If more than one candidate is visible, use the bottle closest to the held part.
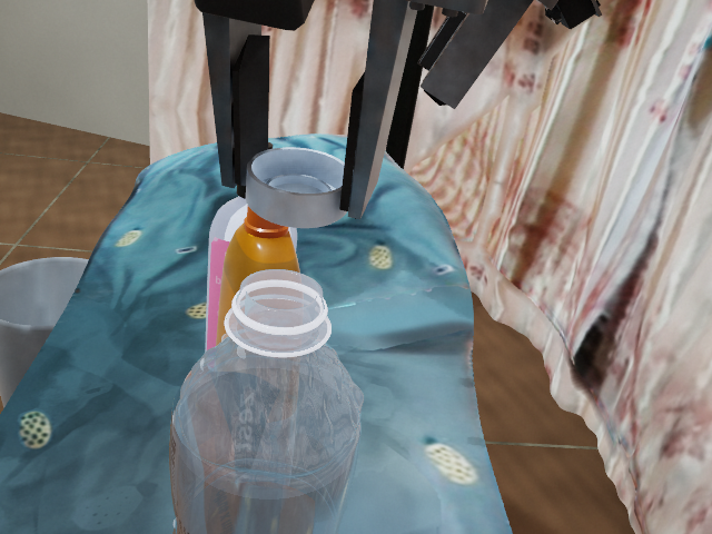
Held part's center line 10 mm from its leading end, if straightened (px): (300, 174)
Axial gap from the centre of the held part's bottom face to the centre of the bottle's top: 36.2 mm
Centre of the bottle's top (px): (282, 289)
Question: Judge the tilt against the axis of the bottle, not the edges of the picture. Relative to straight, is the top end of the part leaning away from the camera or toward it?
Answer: It leans 5.8 degrees toward the camera.
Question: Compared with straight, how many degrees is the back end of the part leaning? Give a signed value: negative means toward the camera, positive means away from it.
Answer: -5.8°
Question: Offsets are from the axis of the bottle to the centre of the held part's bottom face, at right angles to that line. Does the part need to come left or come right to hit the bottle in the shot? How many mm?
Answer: Left, 2.4 mm
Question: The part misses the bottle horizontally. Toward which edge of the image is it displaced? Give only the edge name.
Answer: right
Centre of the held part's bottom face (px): (297, 202)
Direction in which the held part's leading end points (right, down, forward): [-0.13, 0.82, 0.56]
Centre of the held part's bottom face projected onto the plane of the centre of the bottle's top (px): (288, 295)
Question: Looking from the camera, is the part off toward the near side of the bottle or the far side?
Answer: Near side
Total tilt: 5.9°
